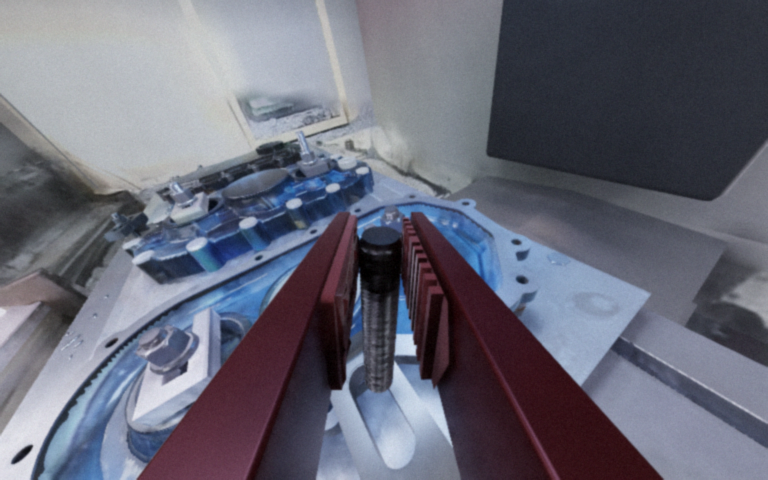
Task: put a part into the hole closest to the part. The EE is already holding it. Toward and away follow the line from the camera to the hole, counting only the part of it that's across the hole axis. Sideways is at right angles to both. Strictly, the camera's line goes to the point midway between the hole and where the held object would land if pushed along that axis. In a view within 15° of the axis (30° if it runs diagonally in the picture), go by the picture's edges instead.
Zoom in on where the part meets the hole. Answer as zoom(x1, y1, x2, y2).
zoom(220, 240, 460, 480)
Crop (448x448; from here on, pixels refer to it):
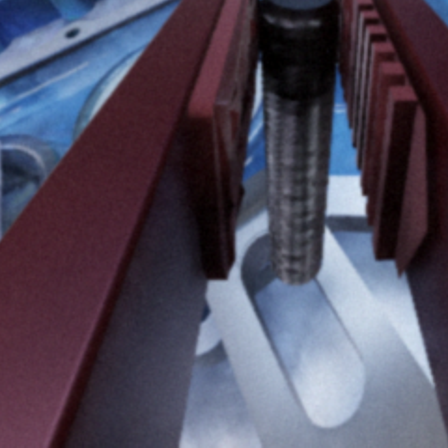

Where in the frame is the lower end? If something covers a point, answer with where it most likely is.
[296, 256]

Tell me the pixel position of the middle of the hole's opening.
[296, 315]

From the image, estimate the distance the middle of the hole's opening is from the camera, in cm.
14.4 cm

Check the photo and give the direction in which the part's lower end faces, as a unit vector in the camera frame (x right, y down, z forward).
[-0.02, 0.86, 0.51]

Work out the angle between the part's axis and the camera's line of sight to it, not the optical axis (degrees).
28°

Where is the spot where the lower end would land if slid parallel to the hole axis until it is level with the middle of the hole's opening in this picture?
[303, 271]

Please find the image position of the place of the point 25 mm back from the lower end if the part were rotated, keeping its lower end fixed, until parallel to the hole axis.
[277, 215]

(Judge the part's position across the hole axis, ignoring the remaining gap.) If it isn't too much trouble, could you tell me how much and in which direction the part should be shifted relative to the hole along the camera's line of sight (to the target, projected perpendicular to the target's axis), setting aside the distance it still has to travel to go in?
8.1 mm toward the camera

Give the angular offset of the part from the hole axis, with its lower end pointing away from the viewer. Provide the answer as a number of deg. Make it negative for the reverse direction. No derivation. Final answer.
-1

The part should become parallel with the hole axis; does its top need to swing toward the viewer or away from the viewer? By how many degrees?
toward, 1°

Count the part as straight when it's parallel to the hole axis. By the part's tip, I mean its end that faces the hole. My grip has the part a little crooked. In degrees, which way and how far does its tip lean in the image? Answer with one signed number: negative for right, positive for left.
13°

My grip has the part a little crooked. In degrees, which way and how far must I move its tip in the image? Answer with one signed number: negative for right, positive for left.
-13°
